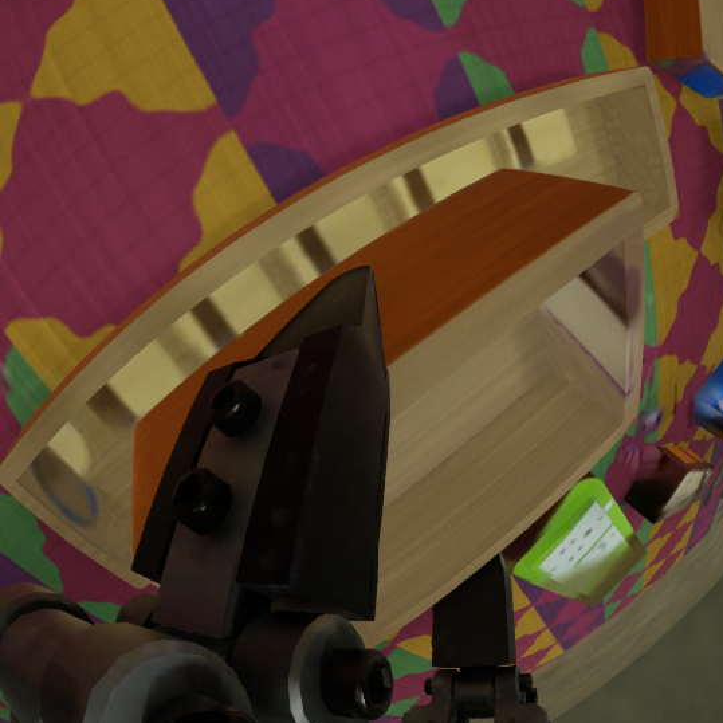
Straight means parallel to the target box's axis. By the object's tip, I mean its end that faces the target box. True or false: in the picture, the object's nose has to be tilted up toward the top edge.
False
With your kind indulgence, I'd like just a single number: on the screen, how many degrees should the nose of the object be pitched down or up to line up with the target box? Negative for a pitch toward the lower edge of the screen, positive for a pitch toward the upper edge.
-4.7°
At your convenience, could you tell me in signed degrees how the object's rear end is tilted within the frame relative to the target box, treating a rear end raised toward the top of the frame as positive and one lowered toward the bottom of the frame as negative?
-4.7°
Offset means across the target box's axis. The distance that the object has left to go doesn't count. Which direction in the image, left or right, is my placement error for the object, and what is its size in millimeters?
Left, 8.0 mm
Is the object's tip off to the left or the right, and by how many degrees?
The left, 6.9°
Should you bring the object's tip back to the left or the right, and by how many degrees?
The right, 6.9°
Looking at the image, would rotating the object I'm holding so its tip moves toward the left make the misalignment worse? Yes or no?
Yes
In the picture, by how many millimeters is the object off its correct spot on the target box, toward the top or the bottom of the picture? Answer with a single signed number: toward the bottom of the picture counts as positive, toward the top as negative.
+18.3 mm
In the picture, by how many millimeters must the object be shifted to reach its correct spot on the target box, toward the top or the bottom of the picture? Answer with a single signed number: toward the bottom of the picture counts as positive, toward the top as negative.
-18.3 mm
